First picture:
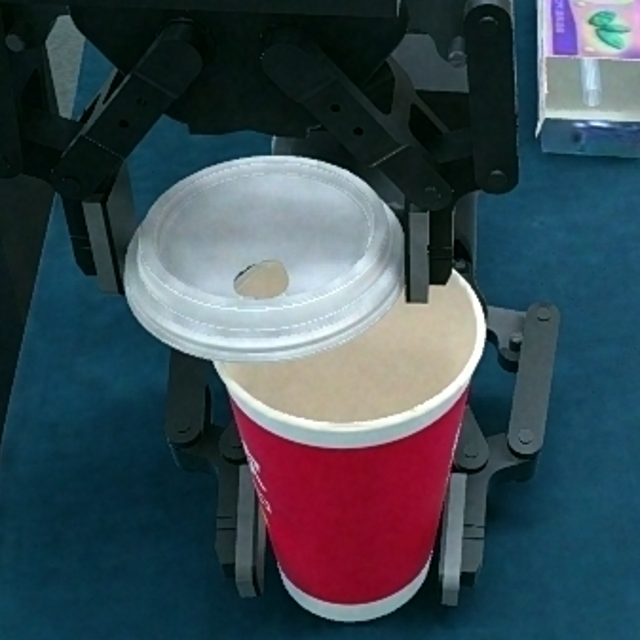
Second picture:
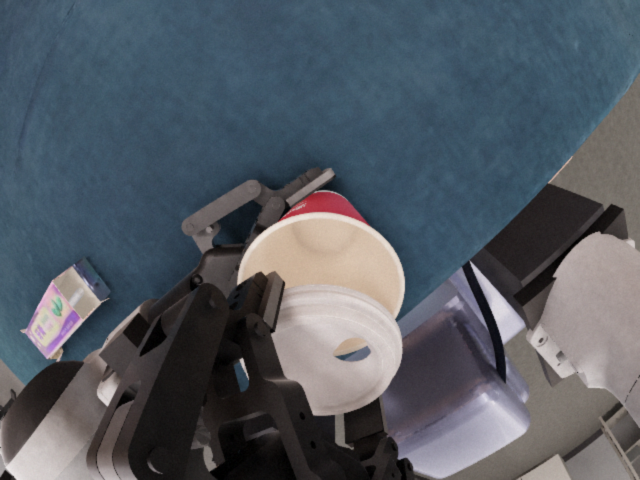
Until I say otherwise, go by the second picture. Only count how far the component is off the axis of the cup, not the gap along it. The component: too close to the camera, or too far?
Too far
